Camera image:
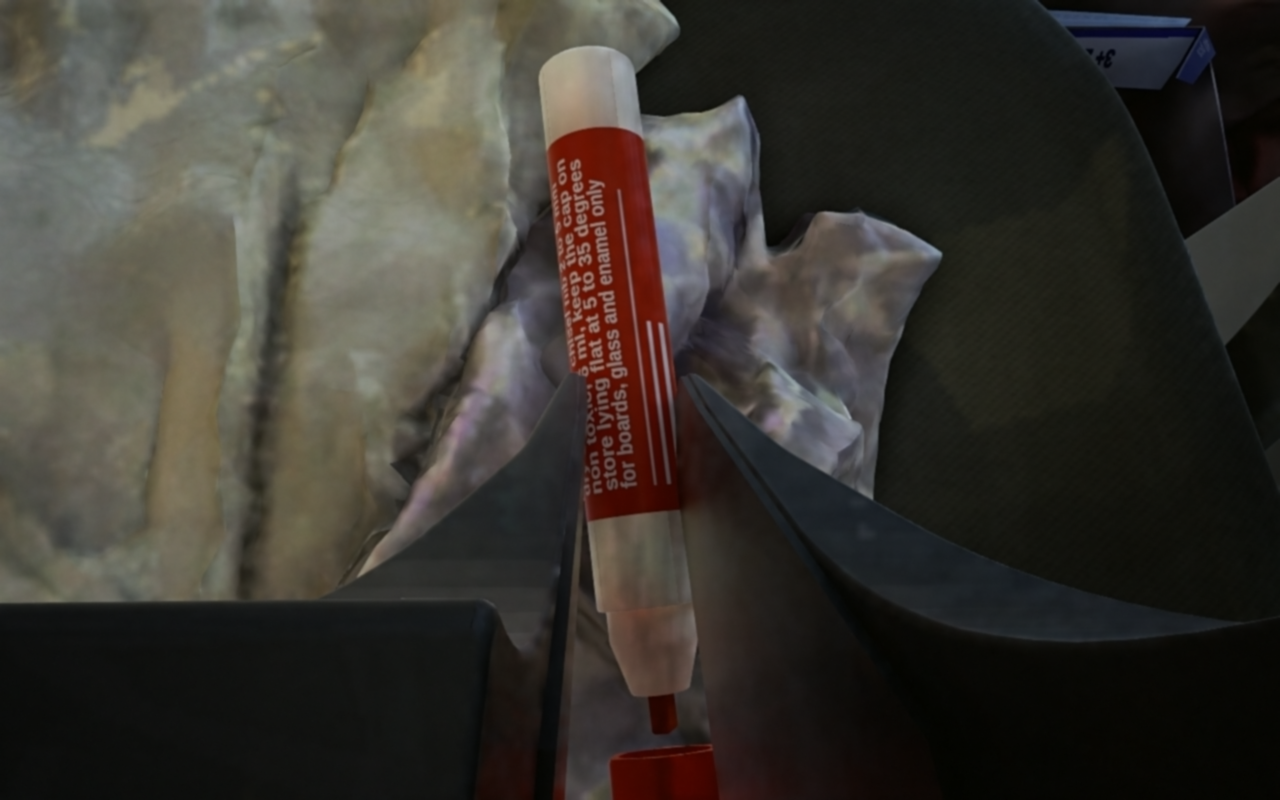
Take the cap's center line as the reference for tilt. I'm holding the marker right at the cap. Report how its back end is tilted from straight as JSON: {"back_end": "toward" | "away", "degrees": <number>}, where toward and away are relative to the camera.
{"back_end": "toward", "degrees": 7}
